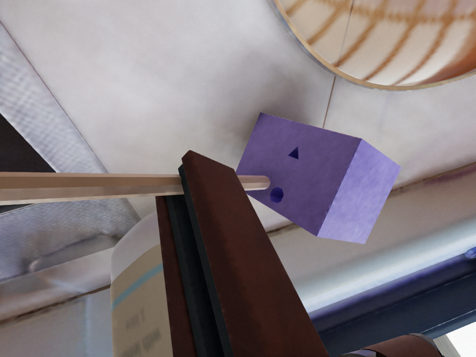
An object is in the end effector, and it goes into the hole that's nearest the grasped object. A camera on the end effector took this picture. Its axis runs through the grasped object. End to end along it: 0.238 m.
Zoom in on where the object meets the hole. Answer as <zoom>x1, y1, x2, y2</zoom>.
<zoom>220, 140, 320, 240</zoom>
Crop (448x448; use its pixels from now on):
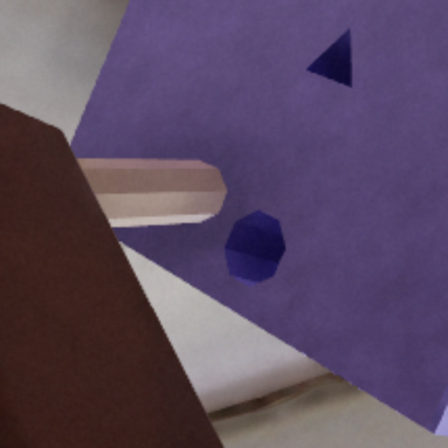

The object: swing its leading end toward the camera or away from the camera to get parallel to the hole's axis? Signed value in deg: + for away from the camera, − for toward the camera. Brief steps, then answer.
If it were straight, the object would be seen about 43° from end-on
It's seen about 27° from end-on
Its rear end leans 43 - 27 = 16° toward the camera, so its leading end points away from the camera
Answer: -16

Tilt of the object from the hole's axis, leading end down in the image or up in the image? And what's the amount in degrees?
9° up
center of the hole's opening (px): [254, 248]
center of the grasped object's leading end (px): [199, 191]
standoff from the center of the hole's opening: 11.6 mm
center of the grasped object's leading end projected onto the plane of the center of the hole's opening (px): [264, 211]
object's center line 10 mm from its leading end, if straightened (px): [136, 171]
